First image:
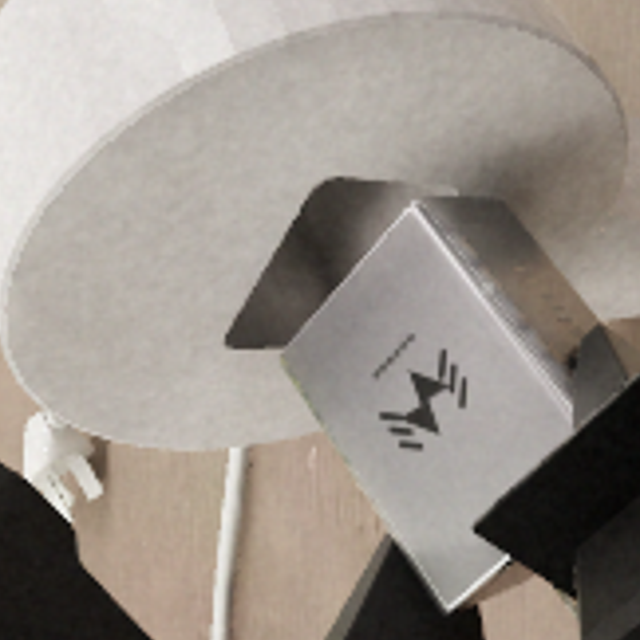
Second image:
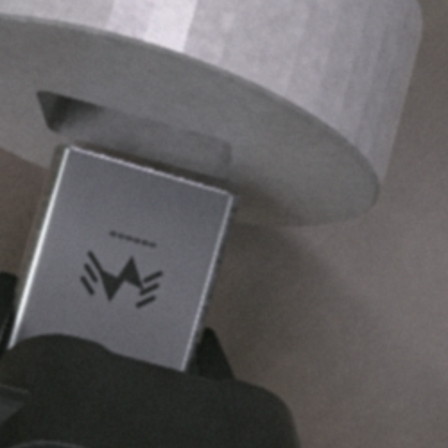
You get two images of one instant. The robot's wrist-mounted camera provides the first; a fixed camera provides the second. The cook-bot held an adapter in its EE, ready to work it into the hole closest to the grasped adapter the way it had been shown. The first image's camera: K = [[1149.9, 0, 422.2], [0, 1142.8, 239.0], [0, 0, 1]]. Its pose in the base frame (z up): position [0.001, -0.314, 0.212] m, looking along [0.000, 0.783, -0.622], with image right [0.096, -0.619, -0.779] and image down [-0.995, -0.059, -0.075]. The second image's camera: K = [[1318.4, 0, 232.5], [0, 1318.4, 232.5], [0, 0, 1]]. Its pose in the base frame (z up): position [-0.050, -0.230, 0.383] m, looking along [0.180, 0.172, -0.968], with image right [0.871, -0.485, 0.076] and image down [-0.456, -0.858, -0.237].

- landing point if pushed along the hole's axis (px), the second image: (152, 149)
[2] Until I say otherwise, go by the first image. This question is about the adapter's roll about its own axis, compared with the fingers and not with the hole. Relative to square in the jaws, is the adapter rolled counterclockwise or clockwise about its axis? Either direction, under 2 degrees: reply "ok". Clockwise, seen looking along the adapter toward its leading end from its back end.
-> ok
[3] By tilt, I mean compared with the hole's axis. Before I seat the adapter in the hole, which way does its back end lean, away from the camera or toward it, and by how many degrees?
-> Away from the camera, by 9.7 degrees.
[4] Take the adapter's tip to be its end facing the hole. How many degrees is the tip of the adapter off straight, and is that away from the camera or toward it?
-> 9.7°, toward the camera
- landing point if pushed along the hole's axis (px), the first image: (380, 257)
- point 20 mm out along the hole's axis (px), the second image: (110, 218)
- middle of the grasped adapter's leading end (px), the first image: (390, 278)
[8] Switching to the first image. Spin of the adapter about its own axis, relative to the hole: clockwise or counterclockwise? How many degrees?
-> clockwise, 11.9 degrees
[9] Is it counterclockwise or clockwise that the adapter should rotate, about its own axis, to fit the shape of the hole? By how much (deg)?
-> counterclockwise, 11.9 degrees
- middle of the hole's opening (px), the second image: (136, 136)
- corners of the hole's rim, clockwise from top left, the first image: (320, 174), (466, 187), (354, 347), (216, 349)
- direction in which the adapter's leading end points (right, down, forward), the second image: [0.28, -0.96, 0.01]
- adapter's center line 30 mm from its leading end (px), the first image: (489, 416)
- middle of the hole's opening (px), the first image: (338, 270)
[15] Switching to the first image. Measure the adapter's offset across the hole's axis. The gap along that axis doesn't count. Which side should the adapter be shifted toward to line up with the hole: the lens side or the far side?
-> the lens side
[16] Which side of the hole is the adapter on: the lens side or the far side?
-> the far side
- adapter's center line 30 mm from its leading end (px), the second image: (110, 295)
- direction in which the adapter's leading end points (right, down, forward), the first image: [-0.55, -0.74, 0.39]
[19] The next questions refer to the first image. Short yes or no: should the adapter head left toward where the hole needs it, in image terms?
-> Yes
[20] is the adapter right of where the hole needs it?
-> yes
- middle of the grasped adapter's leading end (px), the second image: (146, 169)
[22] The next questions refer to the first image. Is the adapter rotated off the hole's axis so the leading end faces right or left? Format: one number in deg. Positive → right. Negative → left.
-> -10.0
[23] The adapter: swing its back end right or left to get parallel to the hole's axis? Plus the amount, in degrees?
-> left, 10.0 degrees
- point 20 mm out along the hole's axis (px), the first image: (379, 362)
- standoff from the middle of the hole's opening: 4.9 mm
